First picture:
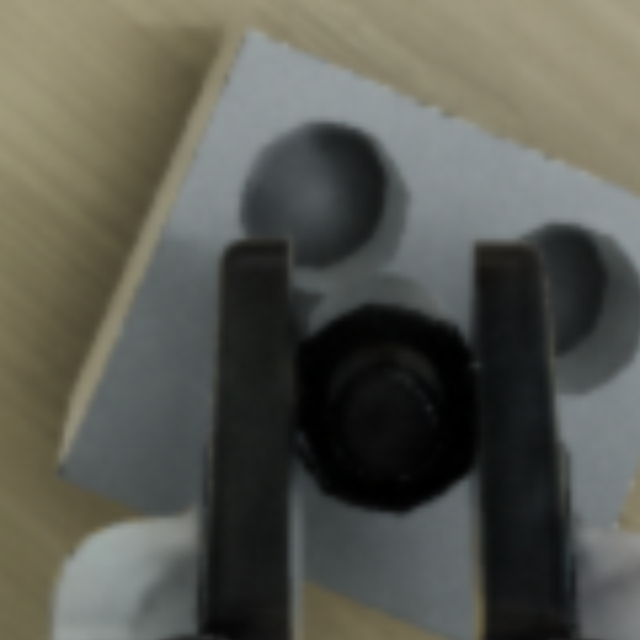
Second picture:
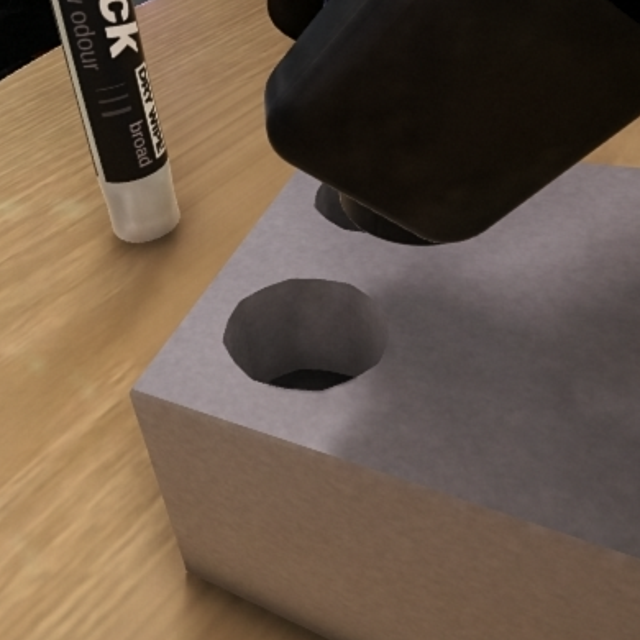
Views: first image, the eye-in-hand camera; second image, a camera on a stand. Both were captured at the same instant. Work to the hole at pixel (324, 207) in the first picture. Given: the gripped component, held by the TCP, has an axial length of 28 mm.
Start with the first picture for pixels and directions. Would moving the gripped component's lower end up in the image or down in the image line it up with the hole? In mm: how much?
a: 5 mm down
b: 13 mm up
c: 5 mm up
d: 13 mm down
b
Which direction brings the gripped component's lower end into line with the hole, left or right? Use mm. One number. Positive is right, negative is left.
-4
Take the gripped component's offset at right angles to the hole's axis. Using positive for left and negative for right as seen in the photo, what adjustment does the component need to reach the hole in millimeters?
+4 mm
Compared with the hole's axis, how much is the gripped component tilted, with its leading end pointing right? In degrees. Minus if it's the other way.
7
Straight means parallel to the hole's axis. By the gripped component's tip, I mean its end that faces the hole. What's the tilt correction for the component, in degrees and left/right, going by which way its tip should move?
7° left
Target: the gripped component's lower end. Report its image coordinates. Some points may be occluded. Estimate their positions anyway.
[382, 352]
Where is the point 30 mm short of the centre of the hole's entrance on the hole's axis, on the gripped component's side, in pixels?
[358, 246]
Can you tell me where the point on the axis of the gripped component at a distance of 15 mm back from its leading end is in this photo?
[384, 388]
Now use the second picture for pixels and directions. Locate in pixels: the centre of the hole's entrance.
[304, 329]
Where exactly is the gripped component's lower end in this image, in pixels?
[418, 194]
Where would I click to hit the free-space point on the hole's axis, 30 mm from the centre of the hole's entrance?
[281, 92]
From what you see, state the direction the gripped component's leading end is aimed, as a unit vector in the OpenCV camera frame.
[0.21, 0.70, 0.68]
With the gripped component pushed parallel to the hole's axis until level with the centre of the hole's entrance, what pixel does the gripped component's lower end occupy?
[415, 299]
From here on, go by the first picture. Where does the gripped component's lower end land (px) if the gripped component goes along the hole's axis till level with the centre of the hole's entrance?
[363, 324]
